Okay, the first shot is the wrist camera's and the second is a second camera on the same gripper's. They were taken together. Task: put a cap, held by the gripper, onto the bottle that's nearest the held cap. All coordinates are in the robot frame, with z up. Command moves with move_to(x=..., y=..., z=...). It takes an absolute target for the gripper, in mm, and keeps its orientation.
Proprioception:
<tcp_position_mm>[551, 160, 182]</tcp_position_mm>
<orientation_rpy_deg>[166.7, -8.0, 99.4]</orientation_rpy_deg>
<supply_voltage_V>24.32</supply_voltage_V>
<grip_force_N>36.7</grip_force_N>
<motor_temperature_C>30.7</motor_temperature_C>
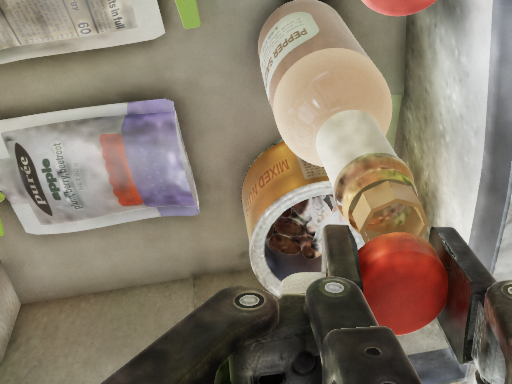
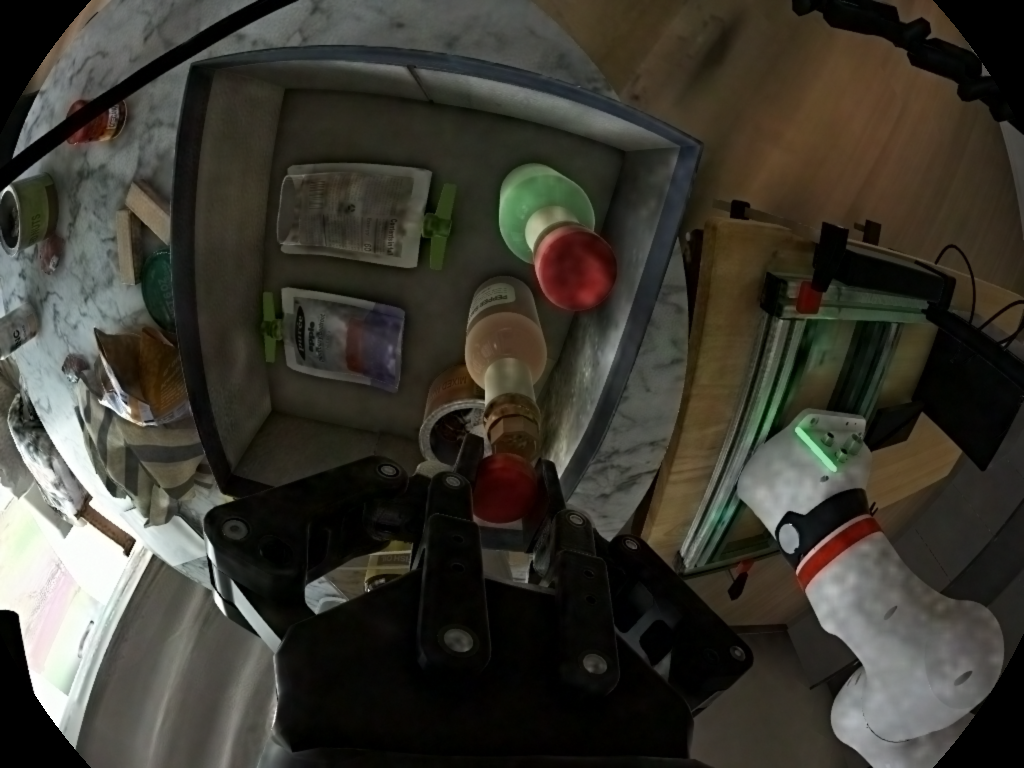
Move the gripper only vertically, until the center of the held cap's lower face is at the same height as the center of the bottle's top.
move_to(x=551, y=160, z=165)
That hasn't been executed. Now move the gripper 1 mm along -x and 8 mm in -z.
move_to(x=550, y=160, z=174)
